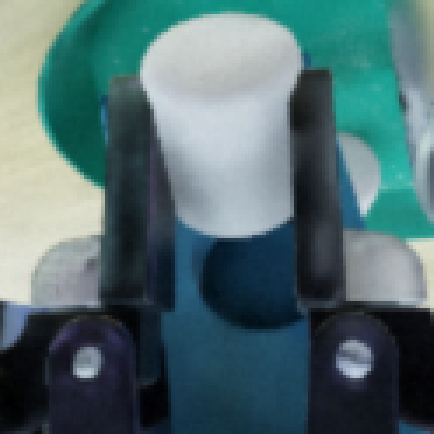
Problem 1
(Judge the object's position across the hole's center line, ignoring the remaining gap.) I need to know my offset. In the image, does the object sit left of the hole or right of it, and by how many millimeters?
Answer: Left of it, 3.0 mm

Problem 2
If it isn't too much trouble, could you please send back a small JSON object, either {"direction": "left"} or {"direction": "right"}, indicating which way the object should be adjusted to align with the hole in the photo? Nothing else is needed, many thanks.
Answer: {"direction": "right"}

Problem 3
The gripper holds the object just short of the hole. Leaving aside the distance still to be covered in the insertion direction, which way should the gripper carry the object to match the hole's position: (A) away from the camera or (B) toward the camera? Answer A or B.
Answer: B

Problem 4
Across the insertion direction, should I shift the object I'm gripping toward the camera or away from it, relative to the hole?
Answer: I should shift it toward the camera.

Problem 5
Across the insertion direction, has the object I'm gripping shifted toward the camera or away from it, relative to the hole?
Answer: It has shifted away from the camera.

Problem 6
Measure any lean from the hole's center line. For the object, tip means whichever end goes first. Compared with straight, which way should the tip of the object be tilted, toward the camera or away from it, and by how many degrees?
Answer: Away from the camera, 22°

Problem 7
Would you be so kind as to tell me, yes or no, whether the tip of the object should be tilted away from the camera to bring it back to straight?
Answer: Yes
